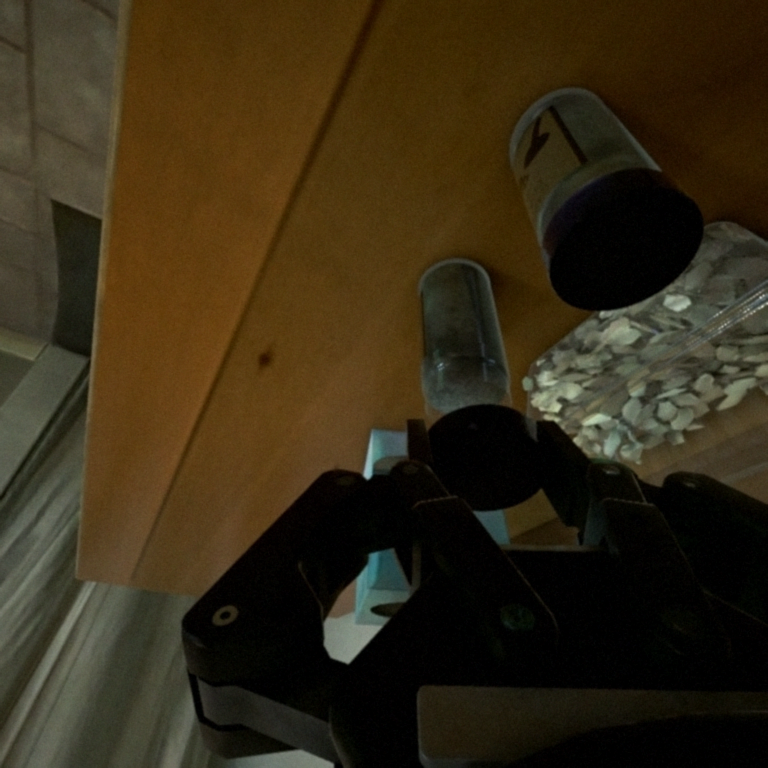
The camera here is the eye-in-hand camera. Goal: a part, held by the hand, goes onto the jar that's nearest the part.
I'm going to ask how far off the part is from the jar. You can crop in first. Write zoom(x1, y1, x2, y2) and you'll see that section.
zoom(340, 280, 610, 550)
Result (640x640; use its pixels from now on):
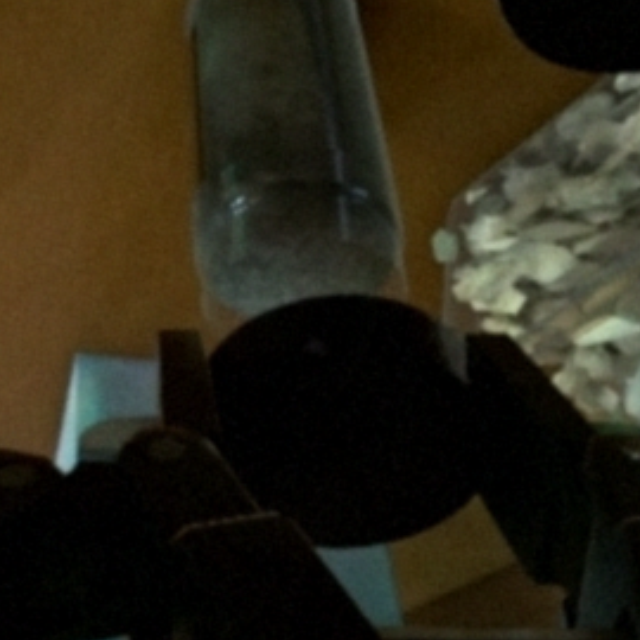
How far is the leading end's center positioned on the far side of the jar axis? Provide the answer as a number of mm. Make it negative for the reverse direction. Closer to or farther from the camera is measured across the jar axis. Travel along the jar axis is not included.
-17.9
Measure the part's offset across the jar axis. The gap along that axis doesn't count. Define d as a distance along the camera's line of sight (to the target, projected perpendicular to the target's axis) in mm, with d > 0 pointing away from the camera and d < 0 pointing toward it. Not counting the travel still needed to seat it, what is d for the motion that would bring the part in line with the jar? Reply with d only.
17.9
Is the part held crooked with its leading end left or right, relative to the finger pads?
Right
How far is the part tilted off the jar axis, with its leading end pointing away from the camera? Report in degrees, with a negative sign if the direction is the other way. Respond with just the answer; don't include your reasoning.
13
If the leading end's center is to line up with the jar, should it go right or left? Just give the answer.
Left
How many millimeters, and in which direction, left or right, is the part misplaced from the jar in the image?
3.2 mm, right
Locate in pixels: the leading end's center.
[335, 398]
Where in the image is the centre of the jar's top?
[299, 270]
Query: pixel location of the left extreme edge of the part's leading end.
[197, 412]
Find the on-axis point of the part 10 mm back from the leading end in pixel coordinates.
[342, 446]
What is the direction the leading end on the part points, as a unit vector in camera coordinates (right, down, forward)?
[0.07, -0.61, 0.79]
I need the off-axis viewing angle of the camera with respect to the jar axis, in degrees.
52
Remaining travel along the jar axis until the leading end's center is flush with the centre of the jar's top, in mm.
41.0 mm
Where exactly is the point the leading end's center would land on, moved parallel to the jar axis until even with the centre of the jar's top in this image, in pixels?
[308, 209]
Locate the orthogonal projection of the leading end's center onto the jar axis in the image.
[322, 454]
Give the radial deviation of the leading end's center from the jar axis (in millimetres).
18.1
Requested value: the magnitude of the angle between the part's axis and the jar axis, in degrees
13
